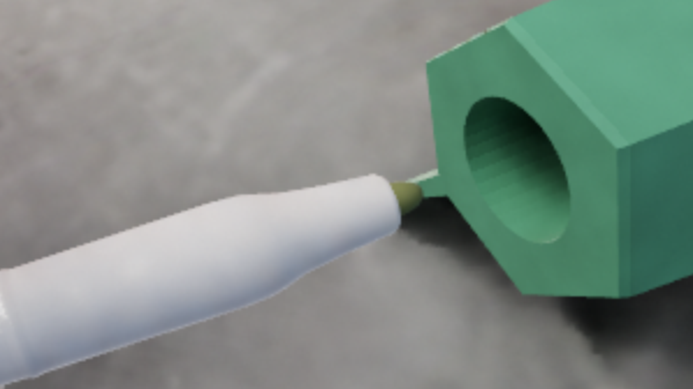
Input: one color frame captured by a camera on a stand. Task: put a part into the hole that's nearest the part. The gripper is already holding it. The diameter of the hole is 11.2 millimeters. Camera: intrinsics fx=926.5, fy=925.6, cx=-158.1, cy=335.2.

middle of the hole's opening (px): [513, 170]
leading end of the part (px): [422, 190]
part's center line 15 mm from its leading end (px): [204, 262]
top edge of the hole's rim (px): [479, 99]
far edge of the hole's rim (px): [476, 184]
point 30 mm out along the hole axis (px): [108, 330]
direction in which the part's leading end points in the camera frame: [0.91, -0.31, -0.29]
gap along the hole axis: 7 mm
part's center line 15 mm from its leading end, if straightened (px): [212, 274]
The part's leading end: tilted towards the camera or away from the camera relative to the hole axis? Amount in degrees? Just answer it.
6.3° towards
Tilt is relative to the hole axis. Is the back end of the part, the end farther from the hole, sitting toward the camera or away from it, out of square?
Away from it
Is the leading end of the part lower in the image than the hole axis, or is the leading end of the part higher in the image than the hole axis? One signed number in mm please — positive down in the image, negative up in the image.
-1
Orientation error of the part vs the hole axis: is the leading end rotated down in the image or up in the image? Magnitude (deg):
4.1° down
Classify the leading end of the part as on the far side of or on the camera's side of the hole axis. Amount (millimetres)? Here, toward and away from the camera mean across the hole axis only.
2 mm to the camera's side
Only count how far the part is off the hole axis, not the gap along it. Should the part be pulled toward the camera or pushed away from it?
pushed
